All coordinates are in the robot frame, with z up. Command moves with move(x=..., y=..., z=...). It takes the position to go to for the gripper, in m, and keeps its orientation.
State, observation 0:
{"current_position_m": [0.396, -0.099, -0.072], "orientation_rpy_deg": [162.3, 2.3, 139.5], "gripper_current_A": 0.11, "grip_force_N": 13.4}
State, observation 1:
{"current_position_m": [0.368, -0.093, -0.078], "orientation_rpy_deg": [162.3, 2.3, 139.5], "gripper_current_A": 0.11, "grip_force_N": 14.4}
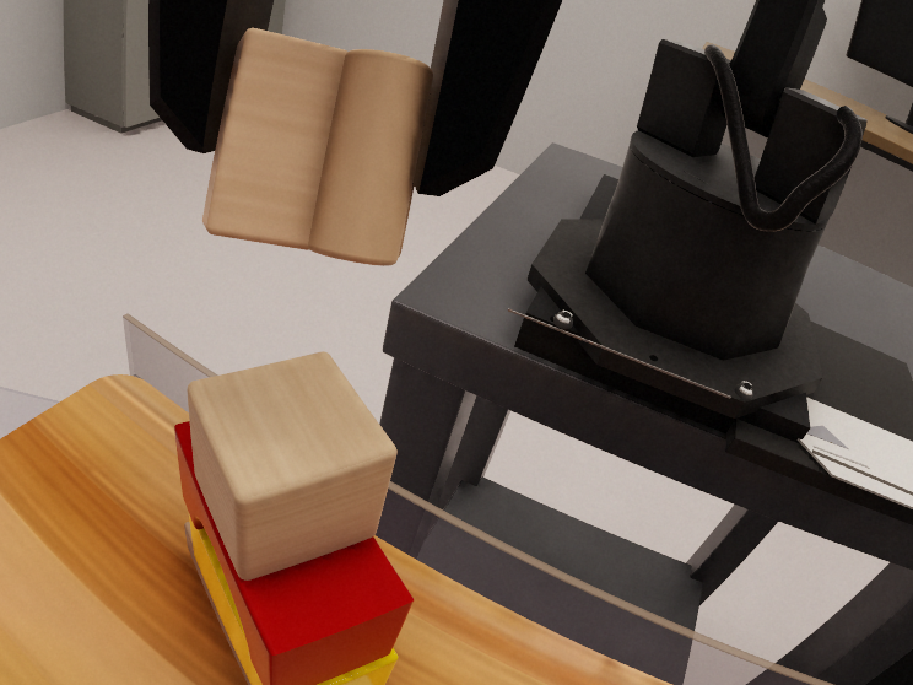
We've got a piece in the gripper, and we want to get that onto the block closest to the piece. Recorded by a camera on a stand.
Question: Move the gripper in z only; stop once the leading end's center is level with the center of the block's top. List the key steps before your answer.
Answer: Now at [0.368, -0.093, -0.078]
Move by [0.000, 0.000, -0.034]
x: 0.368 + 0.000 = 0.368
y: -0.093 + 0.000 = -0.093
z: -0.078 - 0.034 = -0.112
=> move(x=0.368, y=-0.093, z=-0.112)
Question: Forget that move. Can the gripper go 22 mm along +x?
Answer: move(x=0.390, y=-0.093, z=-0.078)
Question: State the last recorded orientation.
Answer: [162.3, 2.3, 139.5]
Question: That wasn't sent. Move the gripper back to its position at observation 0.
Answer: move(x=0.396, y=-0.099, z=-0.072)
